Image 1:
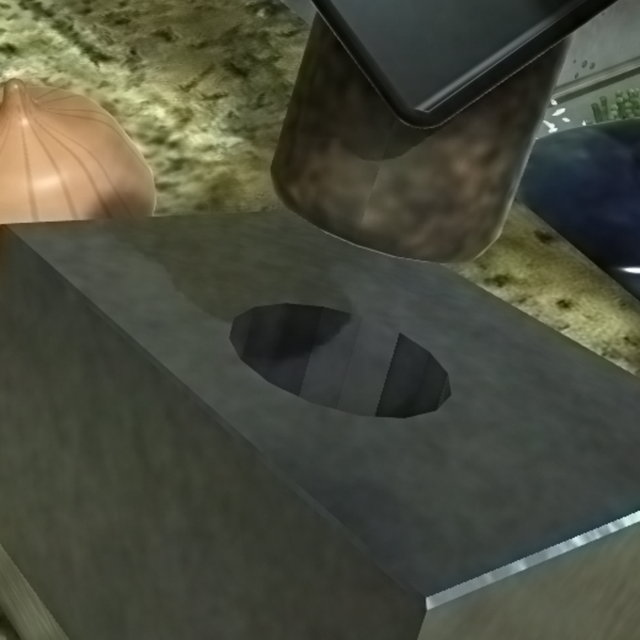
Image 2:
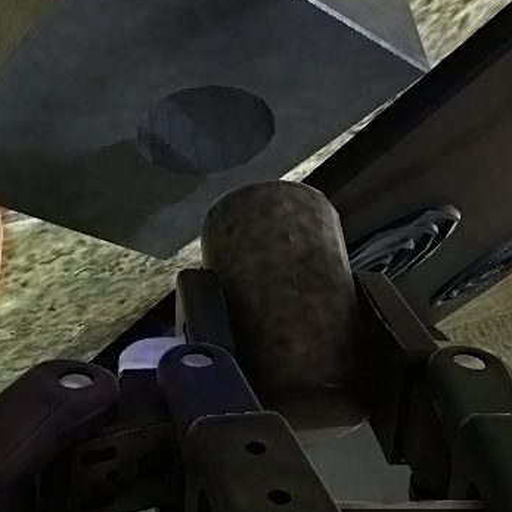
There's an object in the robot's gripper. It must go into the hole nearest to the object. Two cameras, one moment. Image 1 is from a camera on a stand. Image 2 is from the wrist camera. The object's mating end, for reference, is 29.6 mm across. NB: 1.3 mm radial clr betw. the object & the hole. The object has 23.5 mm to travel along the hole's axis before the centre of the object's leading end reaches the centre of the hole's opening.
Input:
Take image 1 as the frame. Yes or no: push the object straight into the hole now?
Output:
No. Swing the object's tail end 2 degrees left, pivoting on its leading end. Shift the object 11.0 mm away from the camera. Then push it straight in.

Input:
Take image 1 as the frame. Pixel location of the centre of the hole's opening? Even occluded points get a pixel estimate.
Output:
(340, 355)

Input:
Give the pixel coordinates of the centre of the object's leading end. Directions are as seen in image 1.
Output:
(374, 225)

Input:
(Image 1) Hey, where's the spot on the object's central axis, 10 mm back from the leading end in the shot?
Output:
(399, 151)

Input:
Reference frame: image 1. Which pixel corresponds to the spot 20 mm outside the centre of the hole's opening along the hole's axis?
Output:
(376, 226)

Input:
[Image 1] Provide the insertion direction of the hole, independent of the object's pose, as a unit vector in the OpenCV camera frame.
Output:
[-0.22, 0.93, 0.29]

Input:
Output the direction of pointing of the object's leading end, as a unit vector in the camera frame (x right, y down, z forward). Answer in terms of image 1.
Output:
[-0.26, 0.93, 0.27]

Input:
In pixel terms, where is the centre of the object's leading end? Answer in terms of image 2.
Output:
(266, 214)

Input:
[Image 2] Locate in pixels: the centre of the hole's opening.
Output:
(205, 132)

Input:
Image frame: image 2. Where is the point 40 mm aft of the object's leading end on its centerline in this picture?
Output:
(290, 385)

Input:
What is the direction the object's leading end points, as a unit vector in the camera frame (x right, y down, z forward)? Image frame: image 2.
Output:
[-0.04, -0.82, 0.57]

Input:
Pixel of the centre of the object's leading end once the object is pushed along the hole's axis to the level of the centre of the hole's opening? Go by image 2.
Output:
(252, 129)

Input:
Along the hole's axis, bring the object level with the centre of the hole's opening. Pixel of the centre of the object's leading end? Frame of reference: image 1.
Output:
(329, 388)

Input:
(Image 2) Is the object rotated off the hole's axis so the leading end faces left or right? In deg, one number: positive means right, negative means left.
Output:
1
